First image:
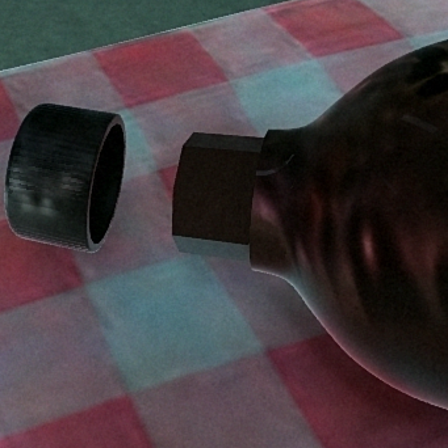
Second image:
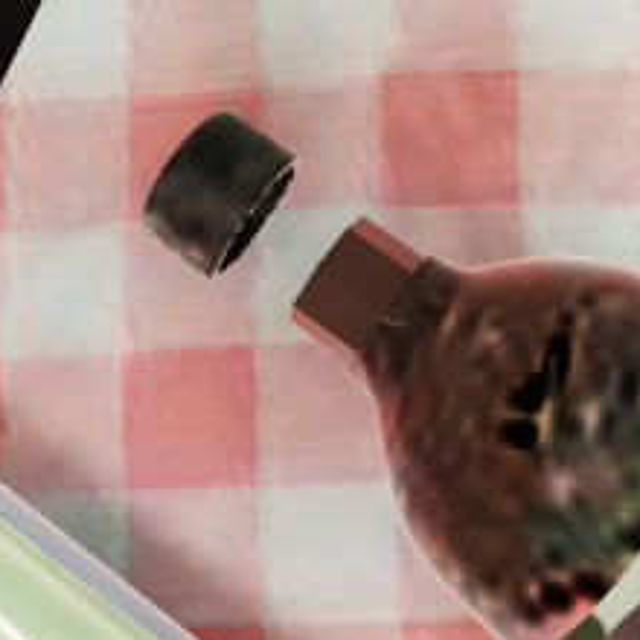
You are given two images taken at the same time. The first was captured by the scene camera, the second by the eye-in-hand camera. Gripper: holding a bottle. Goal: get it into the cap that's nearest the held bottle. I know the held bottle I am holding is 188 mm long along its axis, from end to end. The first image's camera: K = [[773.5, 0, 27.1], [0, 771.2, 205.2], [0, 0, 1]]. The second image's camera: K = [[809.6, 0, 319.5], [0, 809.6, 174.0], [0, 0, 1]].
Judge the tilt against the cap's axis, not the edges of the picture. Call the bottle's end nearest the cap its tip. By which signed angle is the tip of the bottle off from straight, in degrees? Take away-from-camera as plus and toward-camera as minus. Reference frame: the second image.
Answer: +7°
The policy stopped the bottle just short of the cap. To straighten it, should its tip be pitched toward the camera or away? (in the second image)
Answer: Its tip should be pitched toward the camera.
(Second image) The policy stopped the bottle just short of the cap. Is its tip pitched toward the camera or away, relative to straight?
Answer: Its tip is pitched away from the camera.
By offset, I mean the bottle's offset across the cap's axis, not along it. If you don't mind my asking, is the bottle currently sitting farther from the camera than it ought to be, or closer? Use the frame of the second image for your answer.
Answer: closer
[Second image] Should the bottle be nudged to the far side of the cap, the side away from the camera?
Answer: Yes
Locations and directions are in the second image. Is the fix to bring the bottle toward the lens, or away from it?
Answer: Away from the lens, 1.5 mm.
